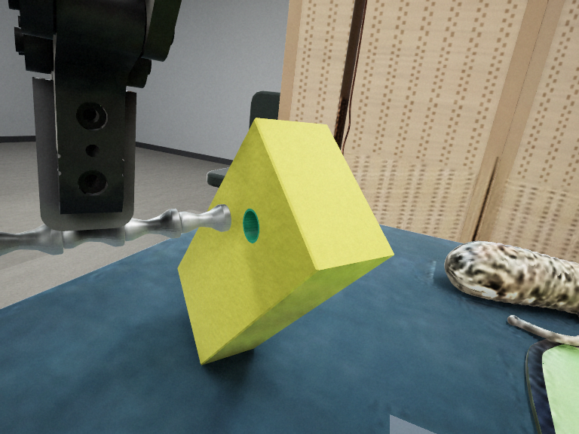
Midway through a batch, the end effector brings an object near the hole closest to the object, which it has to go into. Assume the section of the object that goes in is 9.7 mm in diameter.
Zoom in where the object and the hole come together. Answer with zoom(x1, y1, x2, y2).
zoom(130, 130, 290, 290)
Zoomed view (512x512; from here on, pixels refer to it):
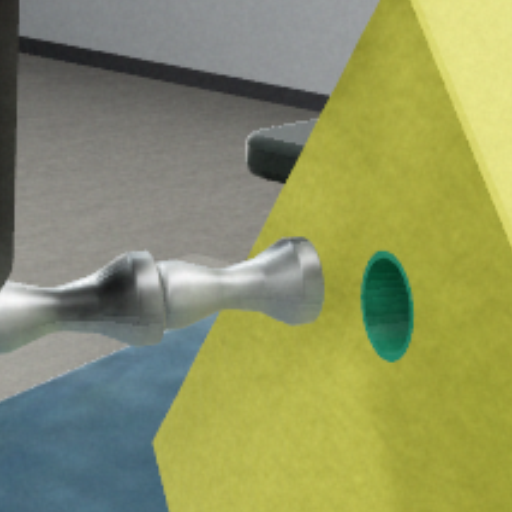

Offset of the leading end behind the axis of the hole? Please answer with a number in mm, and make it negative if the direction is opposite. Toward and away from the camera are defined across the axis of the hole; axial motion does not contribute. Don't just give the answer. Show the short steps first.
Leading end at [308, 279], hole at [386, 306]
Gap along the axis ≈ 6.7 mm
Pushed straight in, it lands at [361, 275]
Its miss has a component of 21.5 px away from the viewer
Scale that way ≈ 4.03 px/mm
Offset = 21.5 / 4.03 = 5.3 mm
So: +5.3

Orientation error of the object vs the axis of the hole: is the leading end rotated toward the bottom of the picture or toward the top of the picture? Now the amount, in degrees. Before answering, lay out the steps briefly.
Leading end at [308, 279]
30 mm back along its center line: [23, 310]
If it were straight, that would be at [23, 302]
The difference has a component of 7.7 px toward the bottom of the picture
At about 10.29 px/mm, that's 7.7 / 10.29 = 0.7 mm
Its tail end leans asin(0.7 / 30) = 1° that way, so its leading end points toward the top of the picture
So: 1° up

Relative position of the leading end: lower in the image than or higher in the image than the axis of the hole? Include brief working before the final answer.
Leading end at [308, 279], hole at [386, 306]
Gap along the axis ≈ 6.7 mm
Pushed straight in, it lands at [361, 275]
Its miss has a component of 33.2 px toward the top of the picture
Scale that way ≈ 8.83 px/mm
Offset = 33.2 / 8.83 = 3.8 mm
So: higher

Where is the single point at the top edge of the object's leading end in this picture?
[303, 236]

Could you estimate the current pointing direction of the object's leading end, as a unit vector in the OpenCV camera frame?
[0.83, -0.10, 0.55]

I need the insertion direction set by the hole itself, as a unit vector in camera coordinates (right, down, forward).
[0.83, -0.07, 0.56]

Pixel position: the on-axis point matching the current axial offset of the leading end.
[331, 311]
